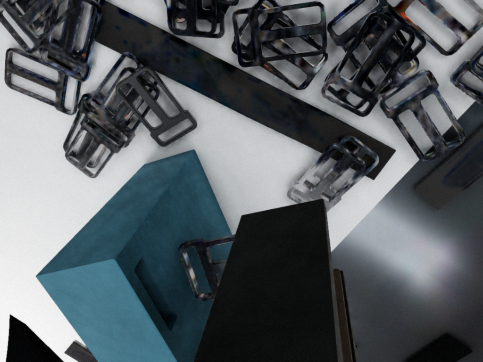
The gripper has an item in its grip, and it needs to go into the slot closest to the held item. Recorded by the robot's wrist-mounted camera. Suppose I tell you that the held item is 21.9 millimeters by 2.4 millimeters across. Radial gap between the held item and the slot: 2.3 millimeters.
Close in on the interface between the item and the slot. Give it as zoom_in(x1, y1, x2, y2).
zoom_in(90, 192, 260, 362)
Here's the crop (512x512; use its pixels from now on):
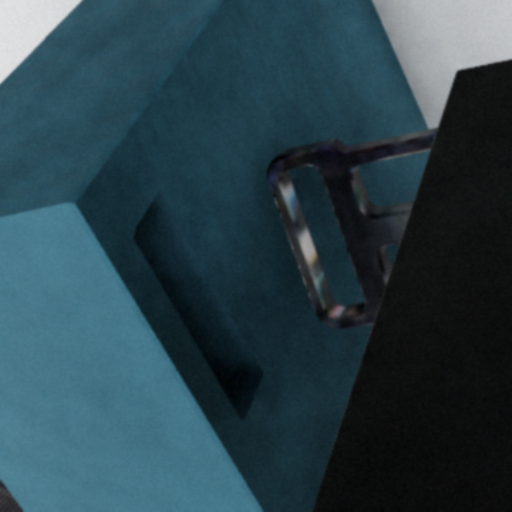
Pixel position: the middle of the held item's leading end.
x=294, y=244
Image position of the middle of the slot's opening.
x=202, y=309
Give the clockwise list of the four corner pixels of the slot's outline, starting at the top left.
x=159, y=190, x=263, y=373, x=243, y=423, x=131, y=235
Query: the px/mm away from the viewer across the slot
5.3
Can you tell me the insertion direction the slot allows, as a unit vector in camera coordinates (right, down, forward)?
[-0.93, 0.24, 0.29]
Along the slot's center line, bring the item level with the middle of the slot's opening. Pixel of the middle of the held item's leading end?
x=248, y=253
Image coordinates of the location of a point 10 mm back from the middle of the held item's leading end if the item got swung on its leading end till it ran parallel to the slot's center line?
x=373, y=228
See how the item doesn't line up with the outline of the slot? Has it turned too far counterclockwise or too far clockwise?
clockwise
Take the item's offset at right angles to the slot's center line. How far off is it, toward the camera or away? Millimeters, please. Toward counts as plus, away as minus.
-10.9 mm
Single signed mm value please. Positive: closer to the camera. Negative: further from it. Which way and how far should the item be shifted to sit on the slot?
10.9
